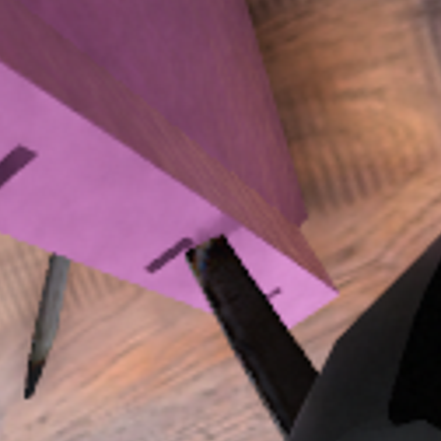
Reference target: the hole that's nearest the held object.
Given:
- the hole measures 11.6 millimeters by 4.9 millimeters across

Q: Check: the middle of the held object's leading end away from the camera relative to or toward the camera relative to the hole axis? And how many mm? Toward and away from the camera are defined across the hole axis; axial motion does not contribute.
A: Away, 1.9 mm
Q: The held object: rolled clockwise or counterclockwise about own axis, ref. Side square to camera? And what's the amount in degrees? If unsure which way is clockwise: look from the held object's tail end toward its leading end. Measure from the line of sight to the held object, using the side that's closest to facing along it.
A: Can't tell exactly from this view: somewhere between 27.0° clockwise and 5.0° counterclockwise. A closer look or another angle would help.
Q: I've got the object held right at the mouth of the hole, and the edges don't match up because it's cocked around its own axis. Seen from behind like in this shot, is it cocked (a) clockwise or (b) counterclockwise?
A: a
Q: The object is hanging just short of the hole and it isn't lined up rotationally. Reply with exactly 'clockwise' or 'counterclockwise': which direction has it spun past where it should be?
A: clockwise
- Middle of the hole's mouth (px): (169, 255)
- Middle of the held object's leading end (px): (204, 246)
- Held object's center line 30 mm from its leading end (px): (275, 367)
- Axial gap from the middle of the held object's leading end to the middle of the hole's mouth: 1.3 mm
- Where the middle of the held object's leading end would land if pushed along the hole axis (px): (201, 241)
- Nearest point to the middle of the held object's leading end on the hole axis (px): (172, 260)
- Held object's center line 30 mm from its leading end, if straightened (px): (276, 367)
